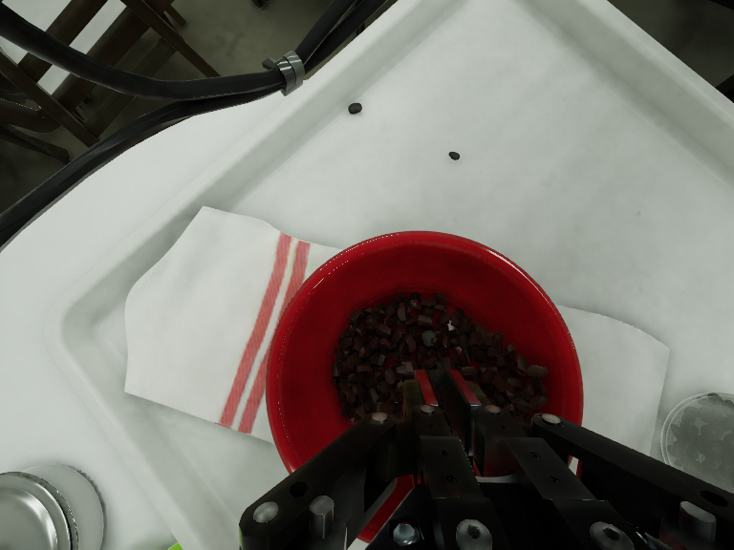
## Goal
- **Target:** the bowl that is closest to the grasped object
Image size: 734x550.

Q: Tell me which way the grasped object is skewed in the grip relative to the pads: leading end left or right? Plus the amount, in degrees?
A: Can't tell exactly from this view: probably between 17 deg left and 13 deg right. I'd look again from closer, or from another side.

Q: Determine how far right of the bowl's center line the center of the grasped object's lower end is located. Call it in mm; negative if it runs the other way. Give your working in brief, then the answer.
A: Leading end at (435, 377), bowl at (419, 387)
Gap along the axis ≈ 1.2 mm
Pushed straight in, it lands at (434, 377)
Its miss has a component of 15.6 px right
Scale that way ≈ 1.96 px/mm
Offset = 15.6 / 1.96 = 8.0 mm
Answer: +8.0

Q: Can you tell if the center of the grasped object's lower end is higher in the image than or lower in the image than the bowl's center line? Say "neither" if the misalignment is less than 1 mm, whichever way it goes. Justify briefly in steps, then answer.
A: Leading end at (435, 377), bowl at (419, 387)
Gap along the axis ≈ 1.2 mm
Pushed straight in, it lands at (434, 377)
Its miss has a component of 10.8 px up in the image
Scale that way ≈ 2.0 px/mm
Offset = 10.8 / 2.0 = 5.4 mm
Answer: higher
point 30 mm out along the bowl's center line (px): (425, 404)
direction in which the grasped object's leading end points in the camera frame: [0.02, 0.28, 0.96]
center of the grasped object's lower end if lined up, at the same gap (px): (419, 388)
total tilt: 10 deg
